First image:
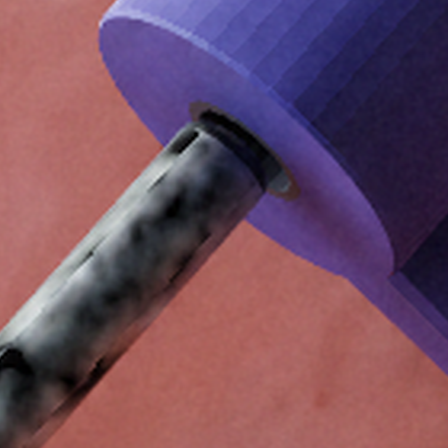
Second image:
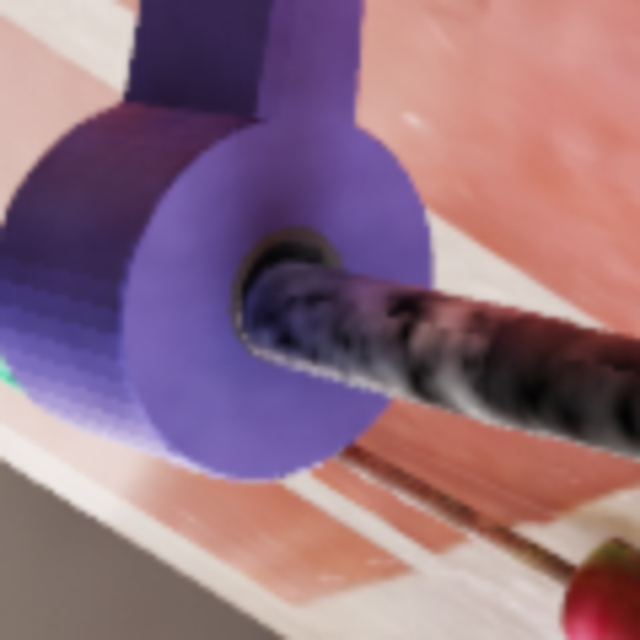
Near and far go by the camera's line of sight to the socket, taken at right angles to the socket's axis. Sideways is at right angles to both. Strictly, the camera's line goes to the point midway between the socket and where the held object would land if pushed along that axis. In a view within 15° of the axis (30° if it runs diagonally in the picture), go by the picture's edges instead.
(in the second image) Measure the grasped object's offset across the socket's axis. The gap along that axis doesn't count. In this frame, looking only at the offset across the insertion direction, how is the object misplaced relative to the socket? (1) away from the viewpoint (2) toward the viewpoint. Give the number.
2
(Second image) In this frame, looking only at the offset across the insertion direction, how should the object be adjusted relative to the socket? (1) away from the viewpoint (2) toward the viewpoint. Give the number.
1
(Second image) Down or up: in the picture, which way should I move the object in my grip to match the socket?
up
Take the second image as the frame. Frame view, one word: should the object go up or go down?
up
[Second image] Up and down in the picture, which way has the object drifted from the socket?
Down
